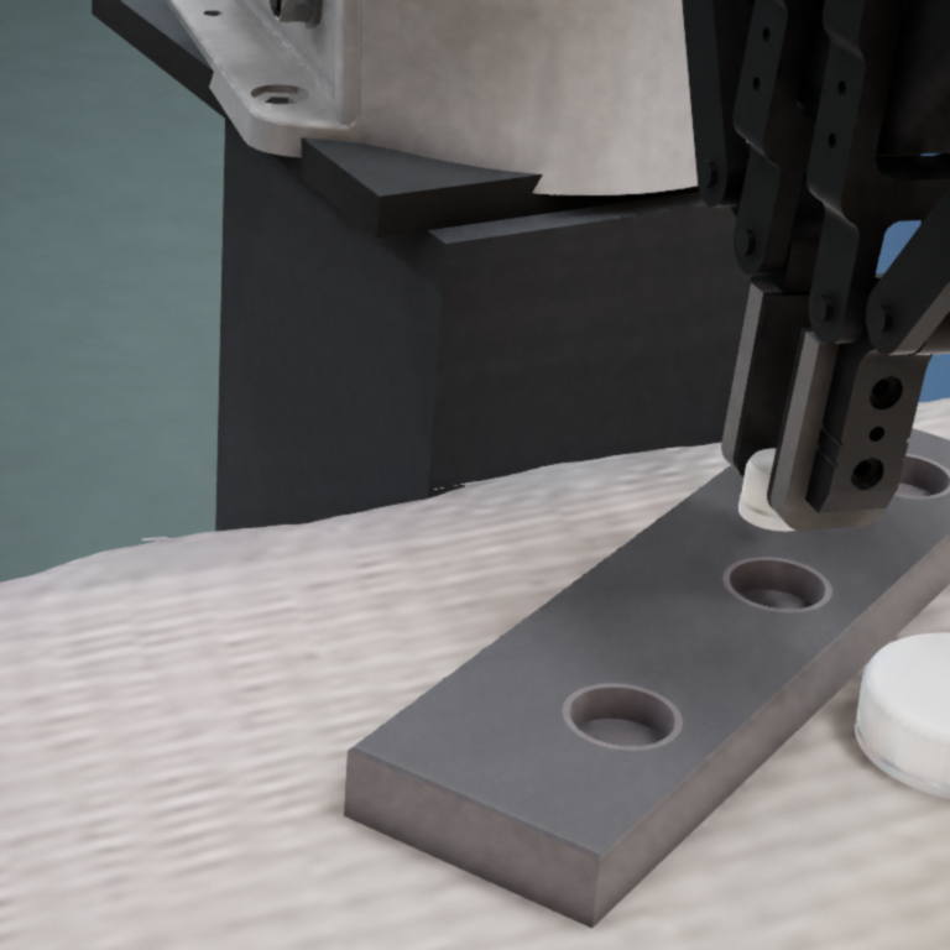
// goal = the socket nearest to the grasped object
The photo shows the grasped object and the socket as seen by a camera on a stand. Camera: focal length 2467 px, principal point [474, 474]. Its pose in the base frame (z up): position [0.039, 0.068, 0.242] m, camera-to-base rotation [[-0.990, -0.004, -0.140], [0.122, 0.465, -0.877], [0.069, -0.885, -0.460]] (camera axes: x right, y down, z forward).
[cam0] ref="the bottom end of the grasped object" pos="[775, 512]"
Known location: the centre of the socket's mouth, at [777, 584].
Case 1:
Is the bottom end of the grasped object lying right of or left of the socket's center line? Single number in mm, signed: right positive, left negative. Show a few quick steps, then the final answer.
Lower end at [775, 512], socket at [777, 584]
Gap along the axis ≈ 15.9 mm
Pushed straight in, it lands at [765, 587]
Its miss has a component of 11.6 px left
Scale that way ≈ 5.34 px/mm
Offset = 11.6 / 5.34 = 2.2 mm
Answer: -2.2
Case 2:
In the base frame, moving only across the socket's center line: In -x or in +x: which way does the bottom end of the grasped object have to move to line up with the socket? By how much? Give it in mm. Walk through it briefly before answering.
Move right ≈ 2.2 mm, along [-0.96, 0.29, 0.00]
Move away from the camera ≈ 1.8 mm, along [-0.29, -0.96, 0.00]
x: 2.2 × -0.96 + 1.8 × -0.29 = -2.6 mm
Answer: -x, 2.6 mm
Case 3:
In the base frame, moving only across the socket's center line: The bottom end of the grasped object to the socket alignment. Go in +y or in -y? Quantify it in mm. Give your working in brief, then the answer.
Move right ≈ 2.2 mm, along [-0.96, 0.29, 0.00]
Move away from the camera ≈ 1.8 mm, along [-0.29, -0.96, 0.00]
y: 2.2 × 0.29 + 1.8 × -0.96 = -1.1 mm
Answer: -y, 1.1 mm
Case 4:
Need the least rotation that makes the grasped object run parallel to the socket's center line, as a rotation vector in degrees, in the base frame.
[0, -1, 0]
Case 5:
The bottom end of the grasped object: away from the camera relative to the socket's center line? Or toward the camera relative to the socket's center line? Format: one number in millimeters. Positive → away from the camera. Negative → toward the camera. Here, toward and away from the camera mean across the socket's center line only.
-1.8
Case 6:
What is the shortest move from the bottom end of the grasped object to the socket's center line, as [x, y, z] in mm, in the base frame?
[-2.6, -1.1, 0.0]
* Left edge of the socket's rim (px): [729, 577]
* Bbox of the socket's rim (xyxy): [729, 560, 825, 609]
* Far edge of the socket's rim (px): [780, 561]
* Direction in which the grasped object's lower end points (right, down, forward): [-0.06, 0.89, 0.46]
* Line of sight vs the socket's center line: 61°
